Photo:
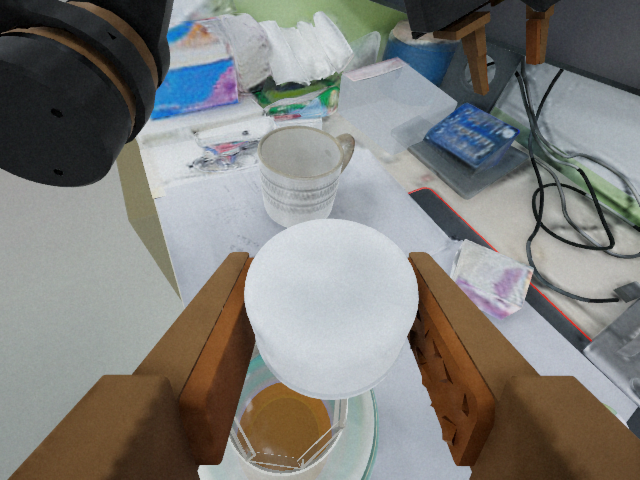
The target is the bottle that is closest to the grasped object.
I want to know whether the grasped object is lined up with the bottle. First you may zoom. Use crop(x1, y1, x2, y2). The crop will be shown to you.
crop(120, 90, 510, 480)
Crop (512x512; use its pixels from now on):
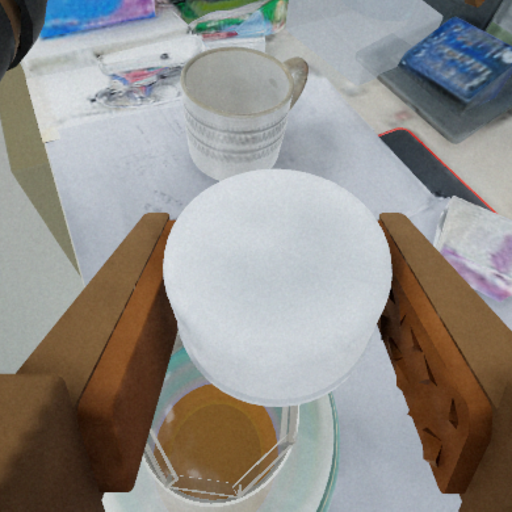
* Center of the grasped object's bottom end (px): [274, 300]
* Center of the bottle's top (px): [218, 392]
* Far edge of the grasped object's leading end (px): [293, 225]
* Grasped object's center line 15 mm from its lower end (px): [276, 248]
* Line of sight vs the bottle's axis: 9 degrees
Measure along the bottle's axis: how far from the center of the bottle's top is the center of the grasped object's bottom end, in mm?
Unclear from nearly end-on: roughly 0 to 8 mm. A look from the side would settle it.
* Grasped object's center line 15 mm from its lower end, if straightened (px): [290, 256]
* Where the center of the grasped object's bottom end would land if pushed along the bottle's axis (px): [271, 310]
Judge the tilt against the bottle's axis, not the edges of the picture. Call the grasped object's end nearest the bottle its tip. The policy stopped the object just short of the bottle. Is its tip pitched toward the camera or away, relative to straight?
Its tip is pitched toward the camera.
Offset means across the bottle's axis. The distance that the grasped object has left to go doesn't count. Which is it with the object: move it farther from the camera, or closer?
Move it closer to the camera, 14 mm.
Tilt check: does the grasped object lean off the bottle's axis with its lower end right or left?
Right
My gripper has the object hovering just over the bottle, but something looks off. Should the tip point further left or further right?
Further left.
